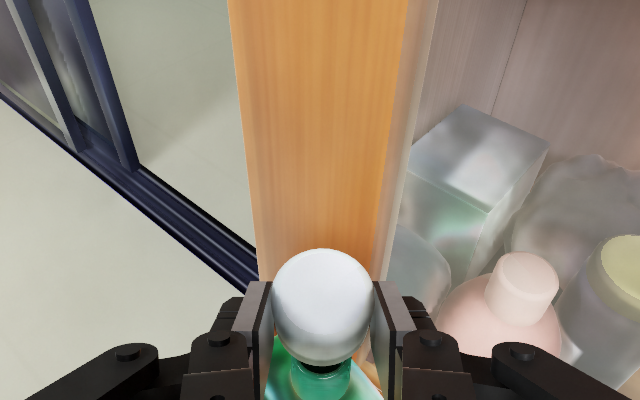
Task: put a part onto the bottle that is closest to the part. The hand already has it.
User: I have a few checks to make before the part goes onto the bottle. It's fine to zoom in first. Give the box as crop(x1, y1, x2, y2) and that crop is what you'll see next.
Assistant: crop(210, 190, 420, 400)
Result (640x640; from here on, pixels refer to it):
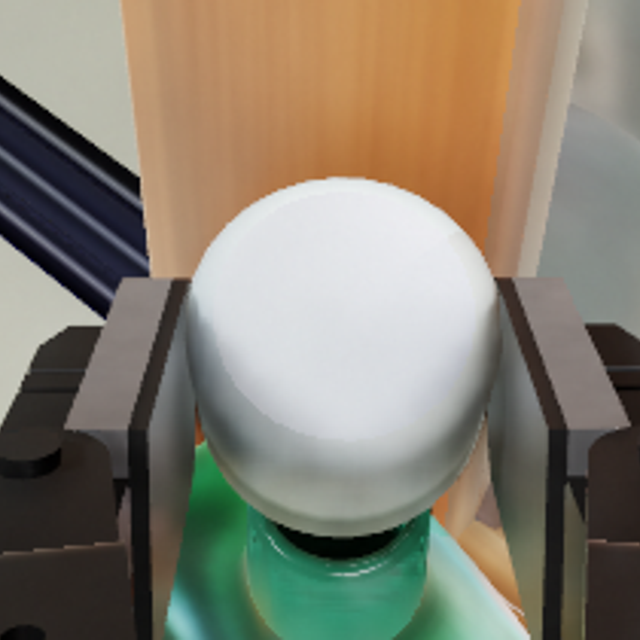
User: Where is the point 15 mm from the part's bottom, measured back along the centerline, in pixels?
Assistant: [342, 343]
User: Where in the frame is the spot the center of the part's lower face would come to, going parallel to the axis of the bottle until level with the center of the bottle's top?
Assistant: [337, 486]
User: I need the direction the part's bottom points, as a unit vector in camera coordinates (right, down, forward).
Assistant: [-0.01, 0.52, 0.85]
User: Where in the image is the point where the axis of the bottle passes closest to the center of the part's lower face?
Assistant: [343, 392]
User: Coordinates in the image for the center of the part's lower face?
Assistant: [340, 391]
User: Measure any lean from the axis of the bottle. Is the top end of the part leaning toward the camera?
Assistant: Yes
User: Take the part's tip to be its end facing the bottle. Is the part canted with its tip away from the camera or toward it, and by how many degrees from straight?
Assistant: Tip away from the camera, 13°
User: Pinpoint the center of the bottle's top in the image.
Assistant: [339, 487]
